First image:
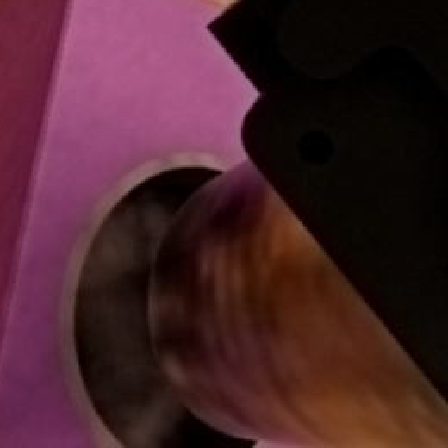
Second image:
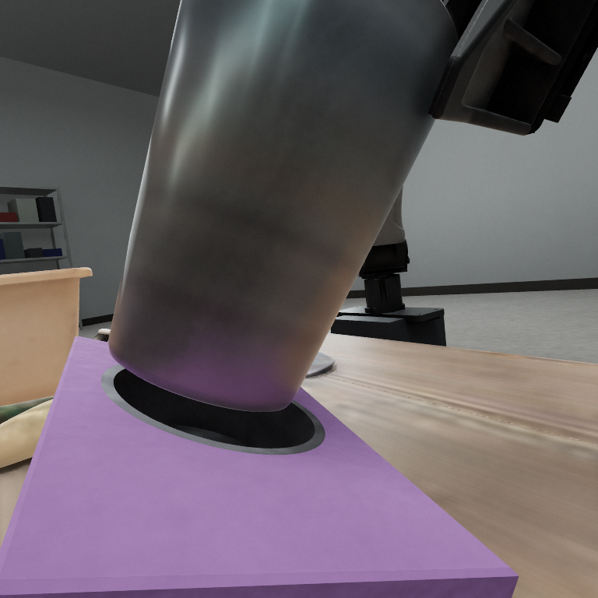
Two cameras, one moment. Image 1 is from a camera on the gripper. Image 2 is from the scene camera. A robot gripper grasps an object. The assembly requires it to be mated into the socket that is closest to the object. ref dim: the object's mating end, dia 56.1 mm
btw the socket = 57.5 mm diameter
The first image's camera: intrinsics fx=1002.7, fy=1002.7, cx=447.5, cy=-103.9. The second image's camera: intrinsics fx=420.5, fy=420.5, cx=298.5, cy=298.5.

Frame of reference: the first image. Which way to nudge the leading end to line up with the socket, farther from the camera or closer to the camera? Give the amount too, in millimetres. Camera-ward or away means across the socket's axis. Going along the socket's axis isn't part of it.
Closer, 8 mm
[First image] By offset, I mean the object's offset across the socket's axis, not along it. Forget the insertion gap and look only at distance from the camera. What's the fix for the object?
Move it toward the camera.
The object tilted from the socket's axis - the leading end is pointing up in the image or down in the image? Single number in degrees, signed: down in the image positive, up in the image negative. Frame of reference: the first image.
-0.1
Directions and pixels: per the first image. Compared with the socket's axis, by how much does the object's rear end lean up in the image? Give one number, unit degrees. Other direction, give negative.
-0.1
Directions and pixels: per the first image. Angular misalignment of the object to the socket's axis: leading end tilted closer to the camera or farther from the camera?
Farther
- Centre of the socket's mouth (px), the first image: (202, 309)
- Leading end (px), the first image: (251, 298)
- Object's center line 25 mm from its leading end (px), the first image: (331, 281)
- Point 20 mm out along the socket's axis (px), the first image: (267, 295)
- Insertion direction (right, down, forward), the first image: [-0.76, 0.36, 0.54]
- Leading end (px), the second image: (202, 376)
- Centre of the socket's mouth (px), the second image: (219, 399)
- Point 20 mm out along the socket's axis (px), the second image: (239, 333)
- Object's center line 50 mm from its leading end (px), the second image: (263, 204)
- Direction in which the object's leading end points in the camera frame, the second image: [-0.34, 0.94, -0.01]
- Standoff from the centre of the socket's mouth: 6 mm
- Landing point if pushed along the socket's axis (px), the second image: (195, 398)
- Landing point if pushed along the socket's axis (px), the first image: (232, 302)
